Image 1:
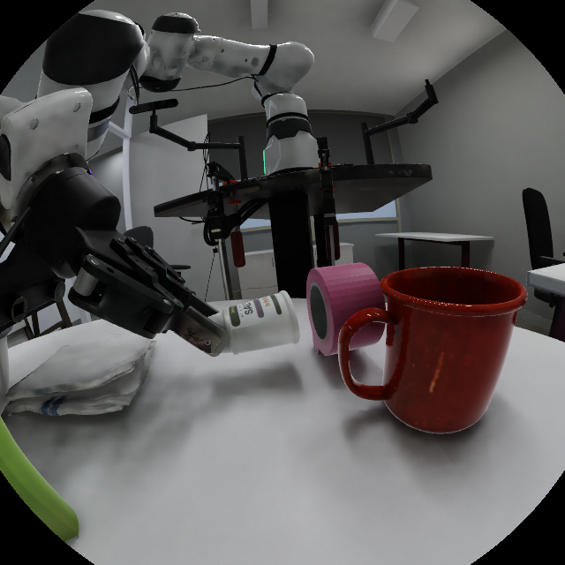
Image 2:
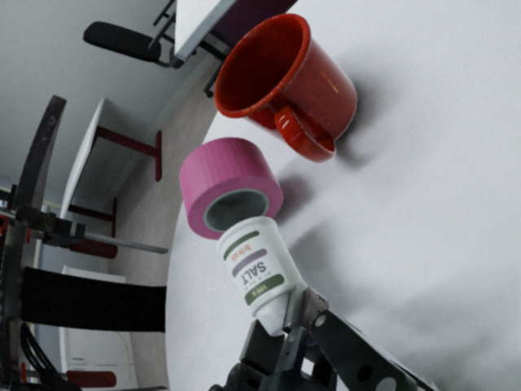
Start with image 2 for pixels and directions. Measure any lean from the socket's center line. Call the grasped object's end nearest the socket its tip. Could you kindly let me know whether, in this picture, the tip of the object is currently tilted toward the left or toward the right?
The tip is tilted toward the left.
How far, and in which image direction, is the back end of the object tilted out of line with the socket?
6° to the right
